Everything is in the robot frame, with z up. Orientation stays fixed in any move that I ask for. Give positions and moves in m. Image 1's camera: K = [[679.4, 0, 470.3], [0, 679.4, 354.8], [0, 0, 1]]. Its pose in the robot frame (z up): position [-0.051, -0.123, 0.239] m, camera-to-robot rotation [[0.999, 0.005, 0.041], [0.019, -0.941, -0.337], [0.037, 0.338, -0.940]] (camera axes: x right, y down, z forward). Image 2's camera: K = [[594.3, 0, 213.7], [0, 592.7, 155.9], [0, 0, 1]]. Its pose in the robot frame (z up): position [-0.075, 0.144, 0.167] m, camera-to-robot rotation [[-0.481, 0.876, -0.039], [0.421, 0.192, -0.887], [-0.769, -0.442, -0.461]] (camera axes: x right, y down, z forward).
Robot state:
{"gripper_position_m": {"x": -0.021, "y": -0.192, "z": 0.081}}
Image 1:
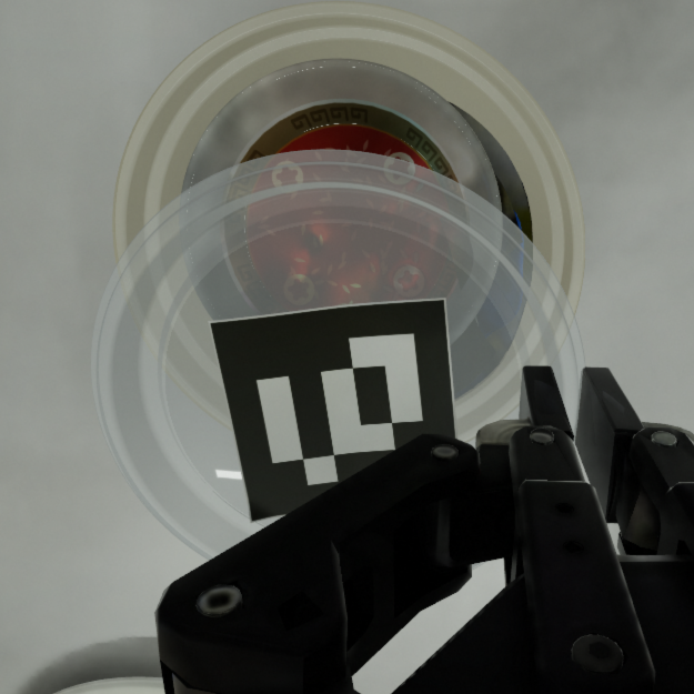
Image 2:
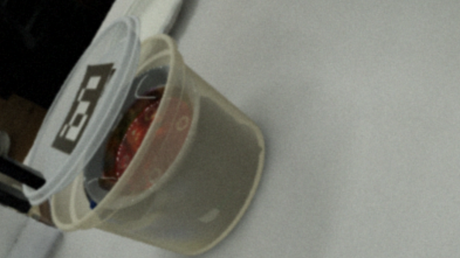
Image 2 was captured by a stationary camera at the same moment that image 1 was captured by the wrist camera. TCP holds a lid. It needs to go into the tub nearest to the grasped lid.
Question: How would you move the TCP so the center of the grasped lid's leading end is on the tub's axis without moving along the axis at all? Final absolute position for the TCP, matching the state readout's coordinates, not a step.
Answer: {"x": -0.019, "y": -0.159, "z": 0.081}
